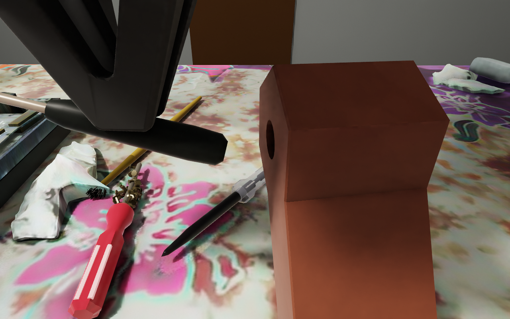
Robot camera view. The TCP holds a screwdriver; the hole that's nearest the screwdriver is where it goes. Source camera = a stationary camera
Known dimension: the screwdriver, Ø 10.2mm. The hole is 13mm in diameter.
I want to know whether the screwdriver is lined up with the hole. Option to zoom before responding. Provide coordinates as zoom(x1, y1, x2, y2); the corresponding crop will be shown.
zoom(80, 40, 330, 290)
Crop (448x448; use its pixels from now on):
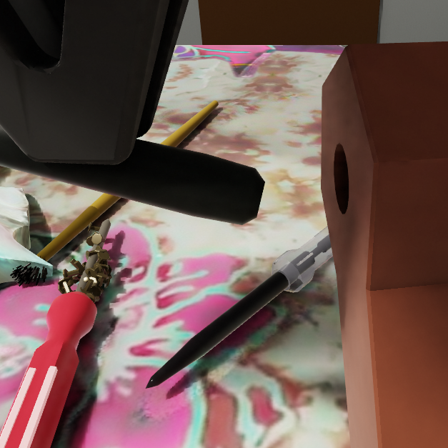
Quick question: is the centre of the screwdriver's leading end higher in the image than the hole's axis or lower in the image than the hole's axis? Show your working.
Leading end at (260, 199), hole at (340, 178)
Gap along the axis ≈ 15.3 mm
Pushed straight in, it lands at (352, 193)
Its miss has a component of 15.3 px toward the bottom of the picture
Scale that way ≈ 5.71 px/mm
Offset = 15.3 / 5.71 = 2.7 mm
Answer: Lower
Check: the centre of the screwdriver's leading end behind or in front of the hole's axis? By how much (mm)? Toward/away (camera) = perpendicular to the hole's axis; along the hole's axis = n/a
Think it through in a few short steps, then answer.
Leading end at (260, 199), hole at (340, 178)
Gap along the axis ≈ 15.3 mm
Pushed straight in, it lands at (352, 193)
Its miss has a component of 10.7 px toward the viewer
Scale that way ≈ 1.2 px/mm
Offset = 10.7 / 1.2 = 8.9 mm
Answer: 8.9 mm in front
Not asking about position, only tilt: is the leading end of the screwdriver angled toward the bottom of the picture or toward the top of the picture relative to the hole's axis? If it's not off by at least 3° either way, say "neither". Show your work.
Leading end at (260, 199)
20 mm back along its center line: (138, 170)
If it were straight, that would be at (133, 209)
The difference has a component of 38.2 px toward the top of the picture
At about 6.33 px/mm, that's 38.2 / 6.33 = 6.0 mm
Its tail end leans asin(6.0 / 20) = 17° that way, so its leading end points toward the bottom of the picture
Answer: Down
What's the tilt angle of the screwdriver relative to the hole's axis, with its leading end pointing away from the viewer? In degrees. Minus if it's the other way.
-3
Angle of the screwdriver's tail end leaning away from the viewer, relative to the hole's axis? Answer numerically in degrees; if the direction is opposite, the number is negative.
3
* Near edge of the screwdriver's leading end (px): (260, 199)
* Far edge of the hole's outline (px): (334, 179)
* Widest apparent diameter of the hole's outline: 71 px
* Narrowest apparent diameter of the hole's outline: 14 px
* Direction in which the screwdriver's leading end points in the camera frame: [0.97, 0.23, 0.10]
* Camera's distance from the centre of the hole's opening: 9.8 cm
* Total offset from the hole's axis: 9.3 mm
